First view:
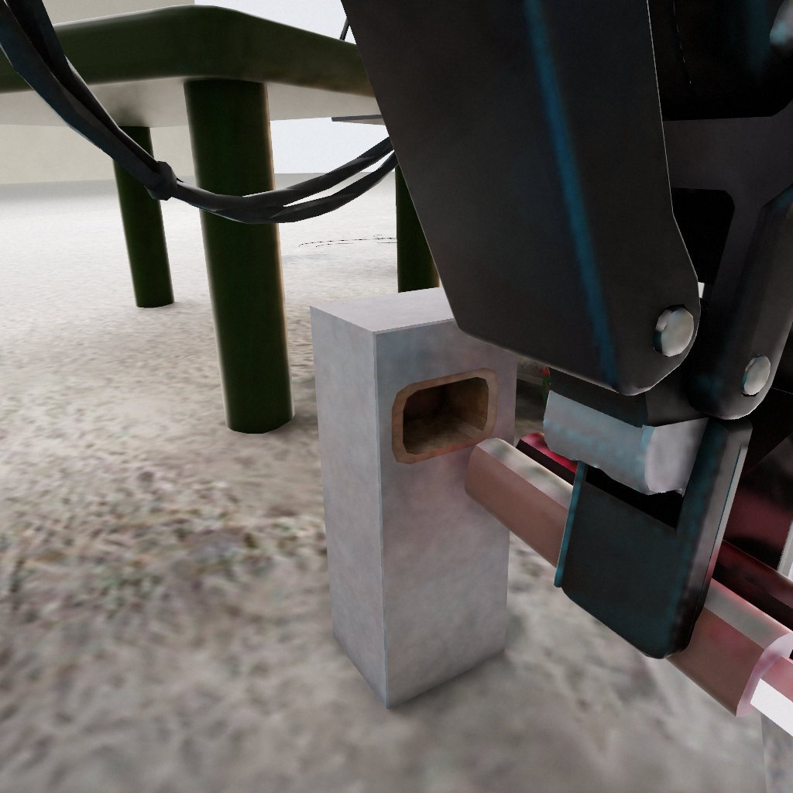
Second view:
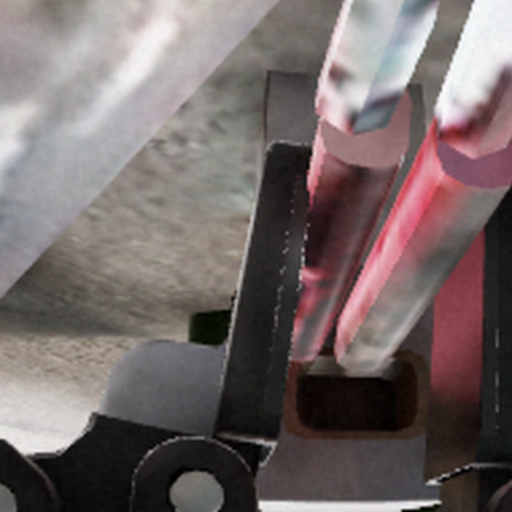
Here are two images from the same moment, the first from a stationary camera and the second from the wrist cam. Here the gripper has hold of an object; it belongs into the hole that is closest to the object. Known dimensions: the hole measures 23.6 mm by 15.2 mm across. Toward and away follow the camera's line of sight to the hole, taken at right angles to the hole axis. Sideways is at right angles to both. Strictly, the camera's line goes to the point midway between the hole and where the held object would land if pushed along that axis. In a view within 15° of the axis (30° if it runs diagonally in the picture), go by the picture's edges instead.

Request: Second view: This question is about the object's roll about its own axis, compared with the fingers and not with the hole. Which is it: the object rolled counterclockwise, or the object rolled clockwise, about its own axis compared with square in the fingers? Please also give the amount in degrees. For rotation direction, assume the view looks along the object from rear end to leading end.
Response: 0°
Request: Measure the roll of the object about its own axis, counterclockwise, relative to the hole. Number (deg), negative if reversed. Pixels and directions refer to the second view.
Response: -7
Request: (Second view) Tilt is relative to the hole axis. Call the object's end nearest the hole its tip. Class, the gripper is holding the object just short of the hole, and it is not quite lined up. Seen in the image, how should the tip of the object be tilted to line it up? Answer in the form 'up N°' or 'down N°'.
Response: up 5°
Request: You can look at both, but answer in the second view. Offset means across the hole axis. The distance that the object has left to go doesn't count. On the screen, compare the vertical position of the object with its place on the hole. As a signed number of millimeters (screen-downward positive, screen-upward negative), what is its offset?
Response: -8.7 mm
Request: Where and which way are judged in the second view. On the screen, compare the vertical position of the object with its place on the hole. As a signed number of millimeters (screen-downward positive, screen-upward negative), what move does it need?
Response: +8.7 mm
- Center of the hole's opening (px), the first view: (447, 415)
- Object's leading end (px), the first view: (506, 463)
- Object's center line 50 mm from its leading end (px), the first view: (707, 604)
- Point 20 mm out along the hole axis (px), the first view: (504, 446)
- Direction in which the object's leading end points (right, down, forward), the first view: [-0.51, -0.37, 0.78]
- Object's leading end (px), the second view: (330, 333)
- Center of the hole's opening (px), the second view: (357, 393)
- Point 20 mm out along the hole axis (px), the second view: (380, 370)
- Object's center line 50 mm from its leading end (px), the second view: (396, 190)
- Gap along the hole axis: 0.0124 m
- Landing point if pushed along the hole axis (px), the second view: (320, 350)
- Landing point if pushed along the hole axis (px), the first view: (471, 443)
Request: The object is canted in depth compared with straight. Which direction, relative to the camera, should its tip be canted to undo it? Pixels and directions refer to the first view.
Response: Away from the camera
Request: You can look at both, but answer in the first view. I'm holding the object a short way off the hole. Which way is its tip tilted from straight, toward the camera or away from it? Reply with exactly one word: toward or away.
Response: toward
